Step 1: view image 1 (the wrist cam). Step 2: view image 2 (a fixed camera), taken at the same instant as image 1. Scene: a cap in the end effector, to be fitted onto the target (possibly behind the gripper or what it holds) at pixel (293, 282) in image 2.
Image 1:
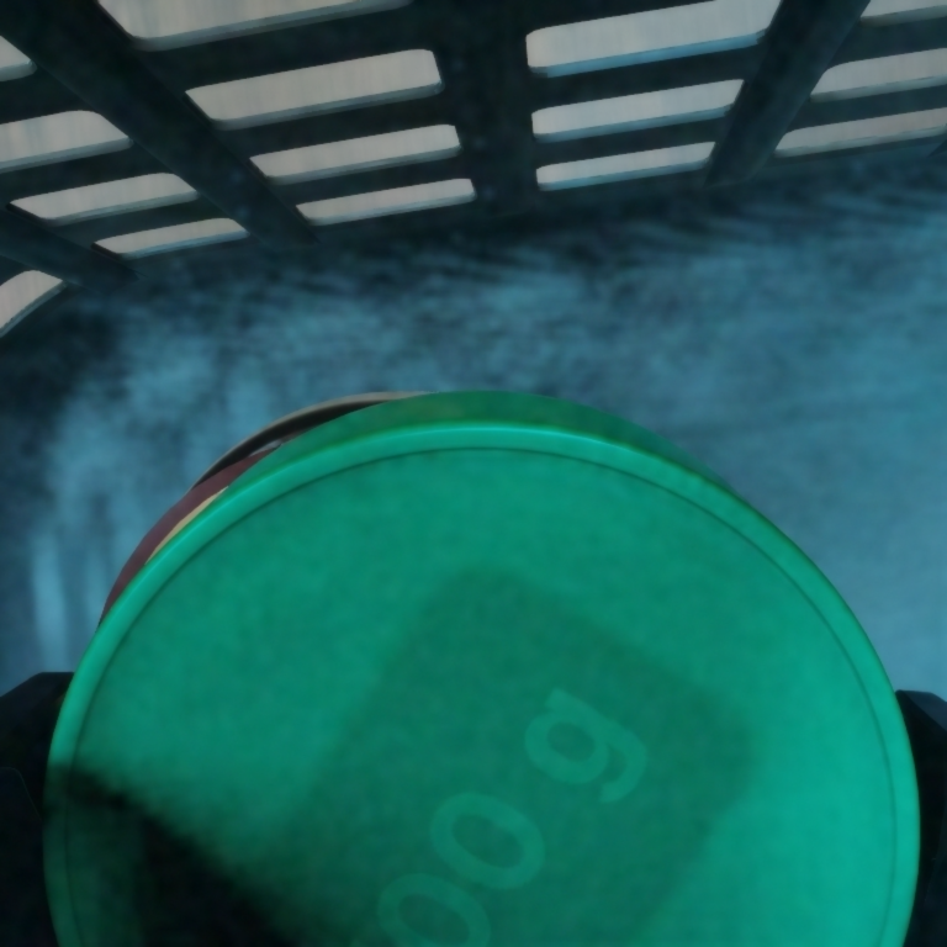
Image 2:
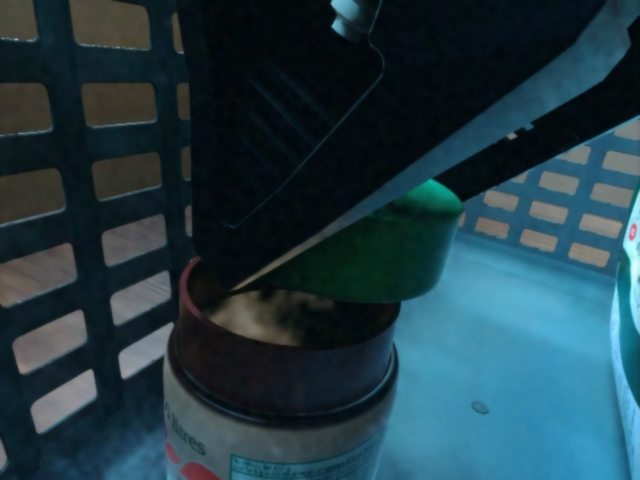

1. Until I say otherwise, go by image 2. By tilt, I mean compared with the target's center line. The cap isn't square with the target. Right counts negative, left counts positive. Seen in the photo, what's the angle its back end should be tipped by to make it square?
5.4°
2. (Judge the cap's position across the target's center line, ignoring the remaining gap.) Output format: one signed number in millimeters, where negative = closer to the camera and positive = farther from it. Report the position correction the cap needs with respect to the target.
-10
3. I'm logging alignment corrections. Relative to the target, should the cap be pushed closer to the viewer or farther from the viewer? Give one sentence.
It should be pushed closer to the viewer.
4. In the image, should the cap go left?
Yes
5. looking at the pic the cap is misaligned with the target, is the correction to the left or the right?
to the left
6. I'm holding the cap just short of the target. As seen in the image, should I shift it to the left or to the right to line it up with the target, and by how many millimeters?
To the left, 7 mm
